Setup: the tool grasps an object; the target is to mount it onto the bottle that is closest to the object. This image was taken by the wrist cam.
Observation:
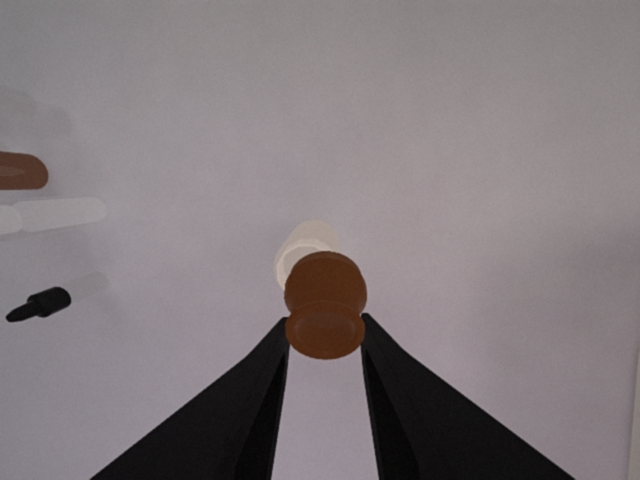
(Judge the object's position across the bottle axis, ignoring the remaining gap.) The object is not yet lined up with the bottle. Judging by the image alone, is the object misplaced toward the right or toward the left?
Toward the right
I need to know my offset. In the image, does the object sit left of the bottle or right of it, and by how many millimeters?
Right of it, 10.7 mm
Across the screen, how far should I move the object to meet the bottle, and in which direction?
10.7 mm to the left
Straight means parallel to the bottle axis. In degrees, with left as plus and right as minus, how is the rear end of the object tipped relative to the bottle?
-3°
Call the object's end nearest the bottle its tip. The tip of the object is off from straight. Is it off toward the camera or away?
toward
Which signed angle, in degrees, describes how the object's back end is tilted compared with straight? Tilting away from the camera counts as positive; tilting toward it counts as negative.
+15°
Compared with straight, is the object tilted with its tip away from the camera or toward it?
It's tilted with its tip toward the camera.
